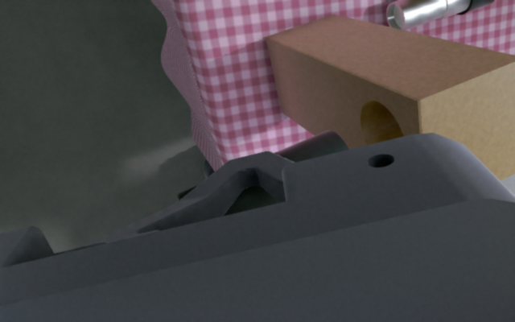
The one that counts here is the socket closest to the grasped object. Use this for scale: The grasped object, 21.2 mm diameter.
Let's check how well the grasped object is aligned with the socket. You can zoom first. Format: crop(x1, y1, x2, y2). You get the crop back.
crop(200, 0, 510, 310)
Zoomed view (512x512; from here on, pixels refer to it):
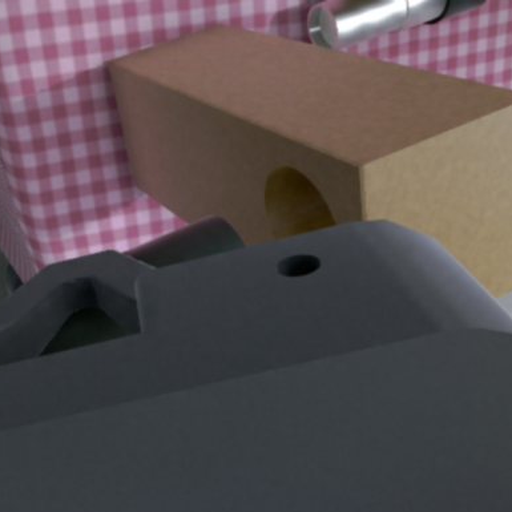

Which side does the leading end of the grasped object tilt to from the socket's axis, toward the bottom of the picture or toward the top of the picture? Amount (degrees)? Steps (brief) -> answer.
Leading end at (230, 264)
30 mm back along its center line: (95, 324)
If it were straight, that would be at (93, 321)
The difference has a component of 3.0 px toward the bottom of the picture
At about 5.27 px/mm, that's 3.0 / 5.27 = 0.6 mm
Its rear end leans asin(0.6 / 30) = 1° that way, so its leading end points toward the top of the picture
=> up, 1°

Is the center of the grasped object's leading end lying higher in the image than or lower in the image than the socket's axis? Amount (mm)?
lower, 1.7 mm

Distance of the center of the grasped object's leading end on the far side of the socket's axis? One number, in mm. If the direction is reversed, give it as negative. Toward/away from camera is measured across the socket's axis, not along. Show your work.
Leading end at (230, 264), socket at (300, 226)
Gap along the axis ≈ 19.0 mm
Pushed straight in, it lands at (310, 230)
Its miss has a component of 7.4 px to the near side
Scale that way ≈ 2.38 px/mm
Offset = 7.4 / 2.38 = 3.1 mm
=> -3.1

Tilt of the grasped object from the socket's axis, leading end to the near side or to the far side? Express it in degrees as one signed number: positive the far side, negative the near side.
0
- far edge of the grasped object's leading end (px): (212, 271)
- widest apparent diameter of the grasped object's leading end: 107 px
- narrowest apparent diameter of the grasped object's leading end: 42 px
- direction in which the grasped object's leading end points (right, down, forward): [0.90, -0.38, 0.23]
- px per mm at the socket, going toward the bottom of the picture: 4.8
